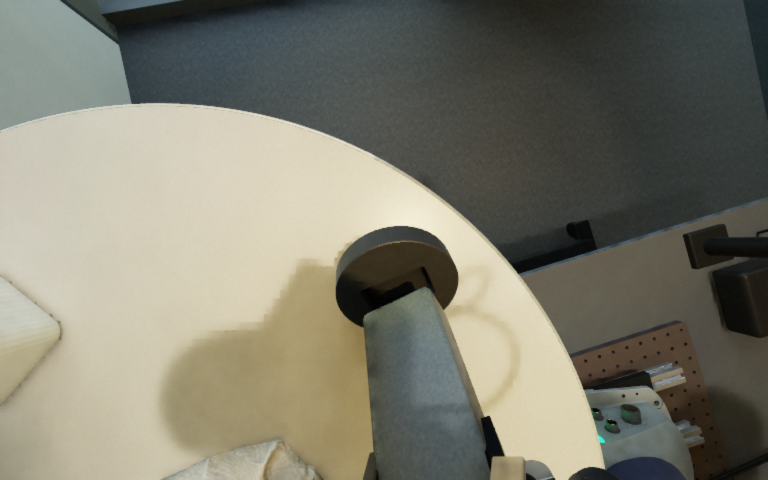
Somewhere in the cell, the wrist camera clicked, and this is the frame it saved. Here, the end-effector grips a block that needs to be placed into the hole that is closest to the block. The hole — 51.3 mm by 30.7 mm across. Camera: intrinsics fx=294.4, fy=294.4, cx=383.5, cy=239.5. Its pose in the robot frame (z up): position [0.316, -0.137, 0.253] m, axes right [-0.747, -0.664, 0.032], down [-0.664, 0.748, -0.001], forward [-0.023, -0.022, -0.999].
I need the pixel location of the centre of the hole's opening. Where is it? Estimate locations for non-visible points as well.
(398, 292)
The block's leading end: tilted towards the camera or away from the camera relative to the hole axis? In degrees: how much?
1° away
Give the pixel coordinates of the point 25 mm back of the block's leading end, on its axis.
(410, 342)
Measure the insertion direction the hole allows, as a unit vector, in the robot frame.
[0.45, -0.36, -0.82]
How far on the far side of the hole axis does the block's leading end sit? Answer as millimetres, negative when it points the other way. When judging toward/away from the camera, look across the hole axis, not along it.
-3.7
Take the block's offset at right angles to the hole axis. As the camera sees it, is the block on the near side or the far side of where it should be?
the near side
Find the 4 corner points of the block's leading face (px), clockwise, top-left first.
(364, 313), (425, 284), (441, 309), (384, 335)
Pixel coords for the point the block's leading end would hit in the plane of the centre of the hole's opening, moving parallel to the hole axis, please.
(398, 288)
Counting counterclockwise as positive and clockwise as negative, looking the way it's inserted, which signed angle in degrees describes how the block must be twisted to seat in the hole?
-5°
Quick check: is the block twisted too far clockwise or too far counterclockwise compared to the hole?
counterclockwise
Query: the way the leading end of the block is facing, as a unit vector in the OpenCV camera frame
[-0.12, -0.56, 0.82]
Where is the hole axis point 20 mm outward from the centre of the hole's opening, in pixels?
(403, 312)
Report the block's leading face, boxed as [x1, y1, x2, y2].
[364, 284, 441, 335]
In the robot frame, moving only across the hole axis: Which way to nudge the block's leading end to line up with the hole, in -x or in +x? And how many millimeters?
2.2 mm -x
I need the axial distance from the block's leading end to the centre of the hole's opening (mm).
22.5
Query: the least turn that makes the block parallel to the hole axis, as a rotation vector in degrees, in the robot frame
[0, -1, 0]
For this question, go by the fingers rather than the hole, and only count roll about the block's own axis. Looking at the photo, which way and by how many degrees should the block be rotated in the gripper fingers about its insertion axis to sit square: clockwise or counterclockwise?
clockwise, 6°
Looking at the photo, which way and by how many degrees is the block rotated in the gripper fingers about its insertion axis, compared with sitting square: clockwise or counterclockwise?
counterclockwise, 6°
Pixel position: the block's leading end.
(403, 311)
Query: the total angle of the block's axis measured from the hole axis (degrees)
1
